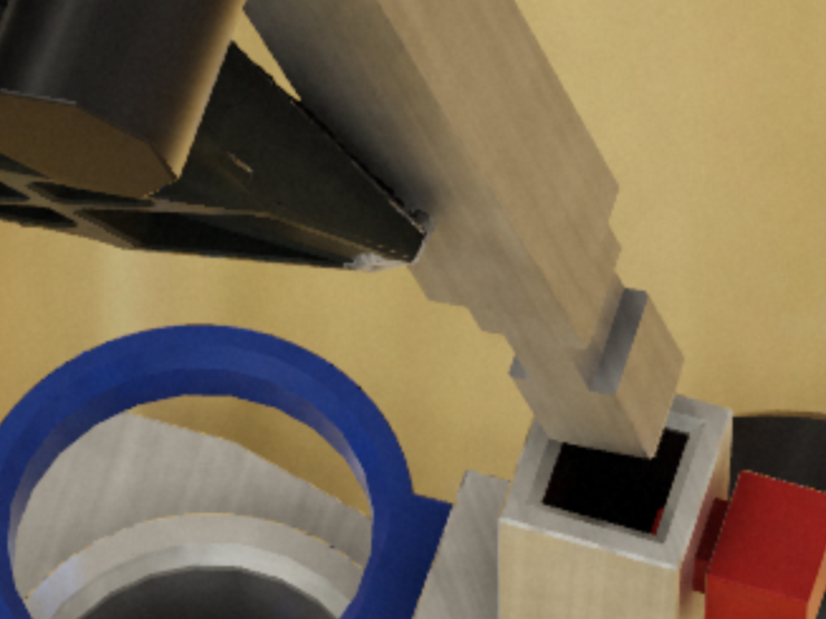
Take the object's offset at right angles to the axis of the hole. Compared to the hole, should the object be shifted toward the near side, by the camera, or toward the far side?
Toward the near side, 2.5 mm.
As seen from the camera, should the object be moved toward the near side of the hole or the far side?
near
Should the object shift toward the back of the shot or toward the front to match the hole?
Toward the front
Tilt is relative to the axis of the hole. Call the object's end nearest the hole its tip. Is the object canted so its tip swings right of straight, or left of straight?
Right
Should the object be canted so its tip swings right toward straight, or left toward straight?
Left
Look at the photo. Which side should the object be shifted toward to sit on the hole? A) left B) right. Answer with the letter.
A
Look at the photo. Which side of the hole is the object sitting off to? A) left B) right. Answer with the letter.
B
